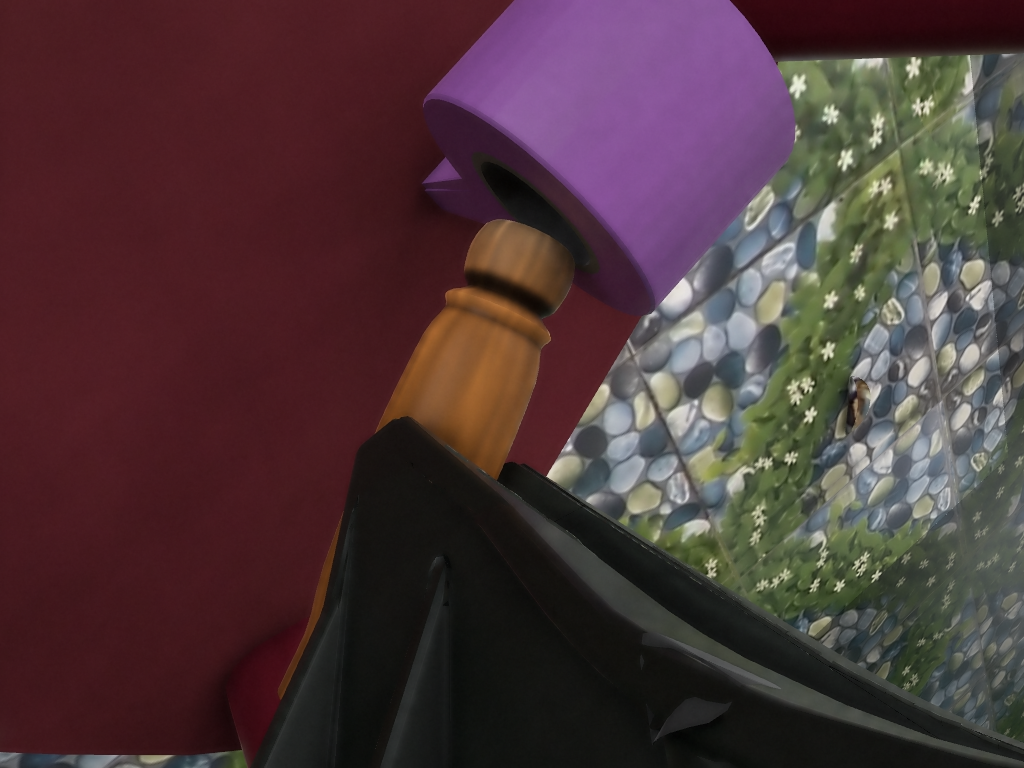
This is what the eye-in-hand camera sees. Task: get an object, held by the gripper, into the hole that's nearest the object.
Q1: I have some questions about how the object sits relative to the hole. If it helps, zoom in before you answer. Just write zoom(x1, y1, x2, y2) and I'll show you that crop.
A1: zoom(360, 120, 730, 490)
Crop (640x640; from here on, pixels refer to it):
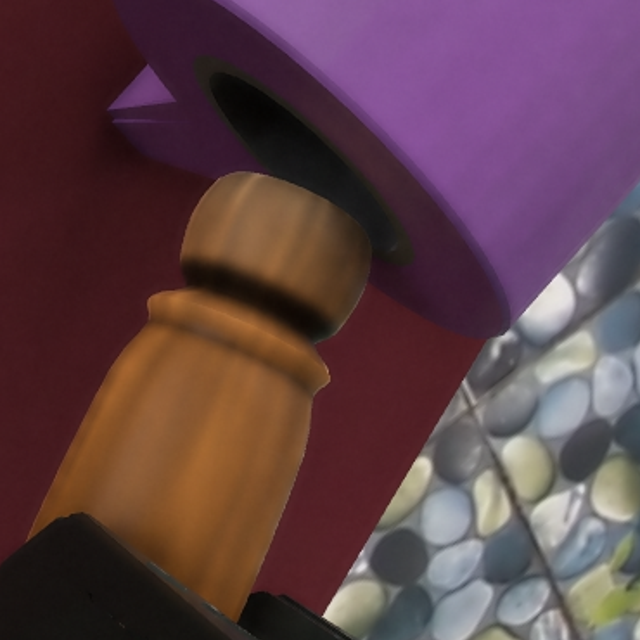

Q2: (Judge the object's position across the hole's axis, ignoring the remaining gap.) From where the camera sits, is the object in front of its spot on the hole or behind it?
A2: behind

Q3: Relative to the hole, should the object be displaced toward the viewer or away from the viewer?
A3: Toward the viewer

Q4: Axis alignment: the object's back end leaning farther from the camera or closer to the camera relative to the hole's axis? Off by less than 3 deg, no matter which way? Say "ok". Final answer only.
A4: Closer

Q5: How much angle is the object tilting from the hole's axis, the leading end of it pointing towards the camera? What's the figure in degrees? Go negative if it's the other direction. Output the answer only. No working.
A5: -7

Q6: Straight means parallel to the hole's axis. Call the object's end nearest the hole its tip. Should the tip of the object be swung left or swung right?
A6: It should be swung right.

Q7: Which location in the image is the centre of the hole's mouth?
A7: (302, 164)

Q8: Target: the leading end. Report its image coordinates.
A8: (298, 207)

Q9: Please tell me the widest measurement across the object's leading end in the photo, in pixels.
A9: 173

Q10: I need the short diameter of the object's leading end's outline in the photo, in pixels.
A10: 51

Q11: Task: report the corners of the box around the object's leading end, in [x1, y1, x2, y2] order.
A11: [219, 163, 378, 249]

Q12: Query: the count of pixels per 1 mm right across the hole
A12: 10.7

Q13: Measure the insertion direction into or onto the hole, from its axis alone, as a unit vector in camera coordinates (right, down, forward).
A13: [0.67, -0.75, 0.04]

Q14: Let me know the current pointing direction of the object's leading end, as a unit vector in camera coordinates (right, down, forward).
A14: [0.40, -0.91, 0.11]

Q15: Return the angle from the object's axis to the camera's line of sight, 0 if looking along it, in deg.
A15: 73

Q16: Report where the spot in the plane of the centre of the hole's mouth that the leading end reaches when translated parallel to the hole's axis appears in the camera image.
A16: (314, 190)

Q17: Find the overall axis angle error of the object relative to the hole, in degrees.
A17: 18
